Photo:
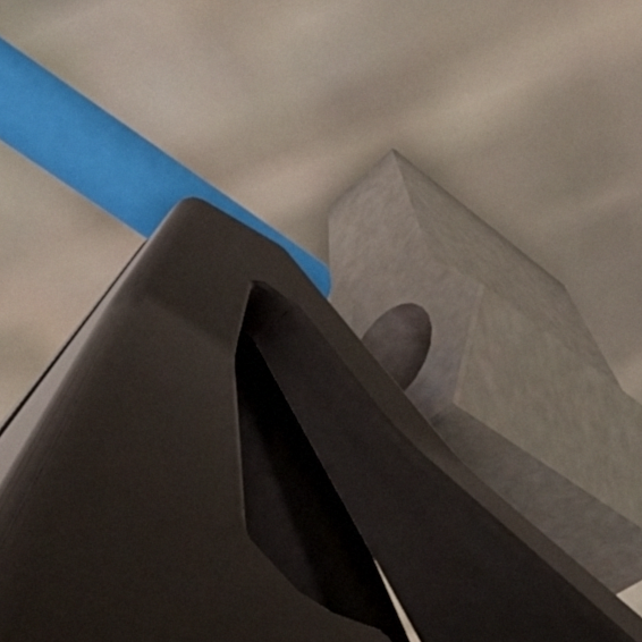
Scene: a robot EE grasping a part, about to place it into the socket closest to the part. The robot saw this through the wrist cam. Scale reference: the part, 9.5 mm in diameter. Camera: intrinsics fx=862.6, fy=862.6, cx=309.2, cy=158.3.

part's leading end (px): x=308, y=300
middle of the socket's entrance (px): x=388, y=354
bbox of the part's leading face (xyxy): [282, 267, 335, 334]
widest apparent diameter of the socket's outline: 116 px
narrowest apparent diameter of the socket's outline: 66 px
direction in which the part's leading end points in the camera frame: [0.73, 0.56, 0.39]
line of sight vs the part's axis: 62°
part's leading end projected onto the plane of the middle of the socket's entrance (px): x=357, y=332
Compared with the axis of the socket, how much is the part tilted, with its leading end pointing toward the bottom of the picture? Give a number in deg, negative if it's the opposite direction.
1
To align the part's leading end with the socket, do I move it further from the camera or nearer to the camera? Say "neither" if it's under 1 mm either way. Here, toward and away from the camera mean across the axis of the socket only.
nearer
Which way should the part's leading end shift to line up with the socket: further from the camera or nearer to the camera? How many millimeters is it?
8.4 mm nearer
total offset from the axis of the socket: 8.4 mm
